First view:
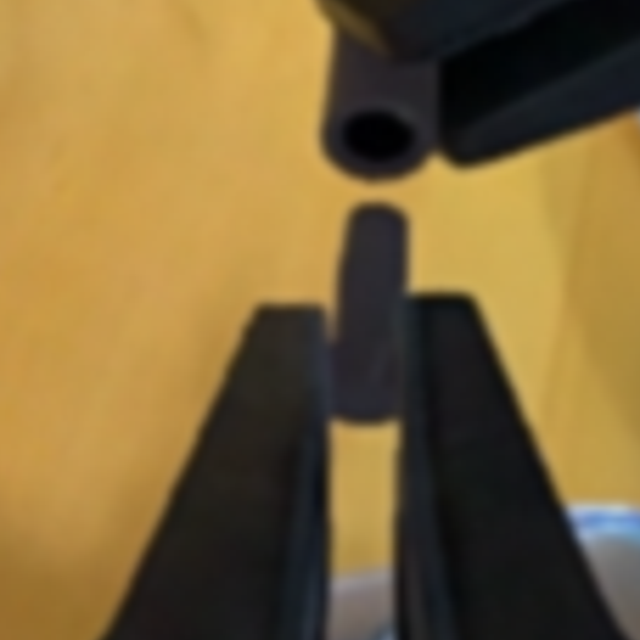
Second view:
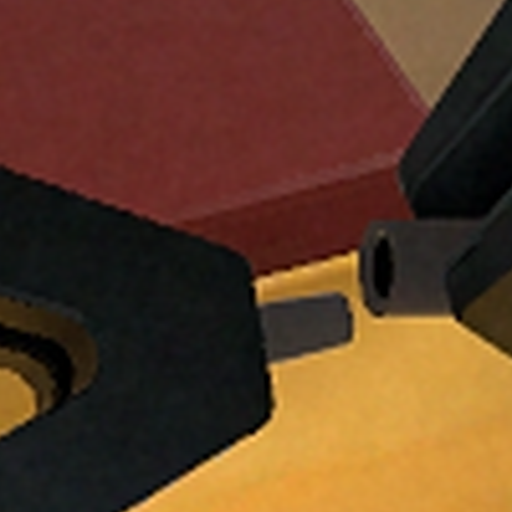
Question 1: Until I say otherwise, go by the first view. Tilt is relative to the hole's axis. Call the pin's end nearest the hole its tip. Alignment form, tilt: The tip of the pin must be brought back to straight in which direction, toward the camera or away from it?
The tip must be brought back 10° away from the camera.

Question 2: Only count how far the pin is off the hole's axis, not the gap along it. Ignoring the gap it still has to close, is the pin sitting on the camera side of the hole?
No
